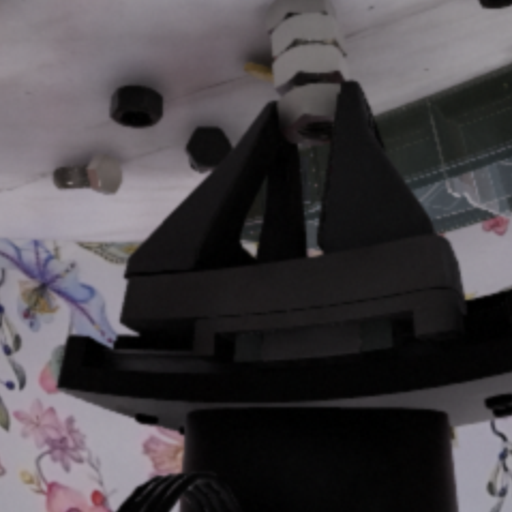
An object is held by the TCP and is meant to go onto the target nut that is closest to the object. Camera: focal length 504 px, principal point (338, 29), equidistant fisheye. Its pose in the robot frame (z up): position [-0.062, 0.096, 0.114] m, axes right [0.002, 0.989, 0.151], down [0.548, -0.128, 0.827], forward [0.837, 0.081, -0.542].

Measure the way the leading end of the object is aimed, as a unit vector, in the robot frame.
[0.02, 0.01, -1.00]

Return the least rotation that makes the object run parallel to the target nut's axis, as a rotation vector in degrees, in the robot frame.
[0, 1, 0]

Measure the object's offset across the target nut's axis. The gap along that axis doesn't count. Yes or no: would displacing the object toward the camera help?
No

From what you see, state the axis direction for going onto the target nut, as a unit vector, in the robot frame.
[0.00, 0.00, -1.00]

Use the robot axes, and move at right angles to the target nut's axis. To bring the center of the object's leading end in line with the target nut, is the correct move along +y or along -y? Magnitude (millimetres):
0 mm
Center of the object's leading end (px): (315, 99)
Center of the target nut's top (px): (314, 90)
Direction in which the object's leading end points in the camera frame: [-0.14, -0.82, 0.56]
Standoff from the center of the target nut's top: 4 mm
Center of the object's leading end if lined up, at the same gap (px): (316, 102)
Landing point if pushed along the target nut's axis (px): (313, 87)
